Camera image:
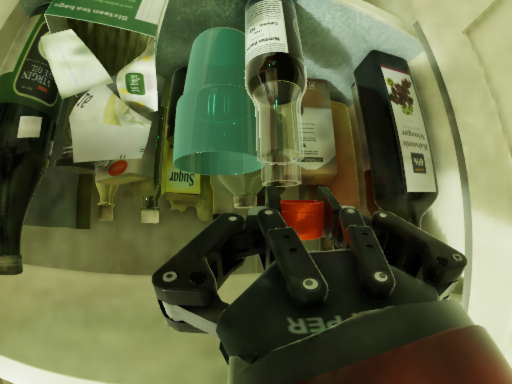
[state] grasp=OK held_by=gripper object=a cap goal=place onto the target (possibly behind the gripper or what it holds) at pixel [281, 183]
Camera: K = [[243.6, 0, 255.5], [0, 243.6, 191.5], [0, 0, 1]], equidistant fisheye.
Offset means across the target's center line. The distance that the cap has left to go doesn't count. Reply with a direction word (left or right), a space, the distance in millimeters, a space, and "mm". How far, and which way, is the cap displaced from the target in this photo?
right 11.4 mm
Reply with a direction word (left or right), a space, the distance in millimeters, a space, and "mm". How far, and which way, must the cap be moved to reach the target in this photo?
left 11.4 mm
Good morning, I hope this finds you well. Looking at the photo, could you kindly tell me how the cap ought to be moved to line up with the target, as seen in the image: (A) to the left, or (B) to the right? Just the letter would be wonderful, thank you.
A
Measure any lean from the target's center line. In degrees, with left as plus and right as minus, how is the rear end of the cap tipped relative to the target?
+3°
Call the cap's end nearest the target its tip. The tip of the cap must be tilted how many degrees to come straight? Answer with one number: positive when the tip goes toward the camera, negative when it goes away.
-10°
